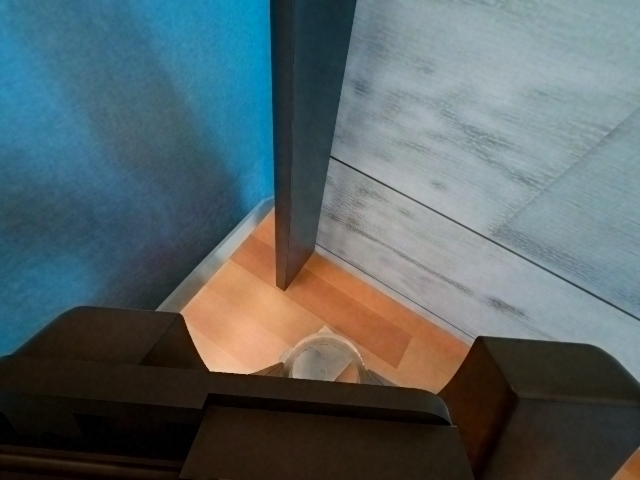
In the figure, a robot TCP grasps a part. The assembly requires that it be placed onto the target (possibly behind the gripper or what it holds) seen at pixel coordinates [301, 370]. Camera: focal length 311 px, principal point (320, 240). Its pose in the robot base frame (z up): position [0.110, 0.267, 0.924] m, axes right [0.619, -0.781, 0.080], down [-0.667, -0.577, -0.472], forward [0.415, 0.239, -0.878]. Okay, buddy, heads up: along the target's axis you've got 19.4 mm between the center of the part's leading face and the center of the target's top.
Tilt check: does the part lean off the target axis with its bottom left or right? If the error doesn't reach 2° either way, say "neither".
right
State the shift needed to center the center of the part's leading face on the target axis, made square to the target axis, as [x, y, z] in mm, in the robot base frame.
[-4.9, 10.6, 0.0]
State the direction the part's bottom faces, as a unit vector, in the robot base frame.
[0.34, 0.13, -0.93]
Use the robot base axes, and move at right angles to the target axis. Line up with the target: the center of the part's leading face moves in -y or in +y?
+y
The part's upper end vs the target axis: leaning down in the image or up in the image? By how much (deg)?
20° down
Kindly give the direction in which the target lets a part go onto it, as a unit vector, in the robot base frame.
[0.00, 0.00, -1.00]
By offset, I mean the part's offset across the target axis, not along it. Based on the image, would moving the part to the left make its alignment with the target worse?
No
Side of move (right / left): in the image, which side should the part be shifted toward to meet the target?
Left
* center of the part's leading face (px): (324, 372)
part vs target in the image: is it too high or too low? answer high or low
low
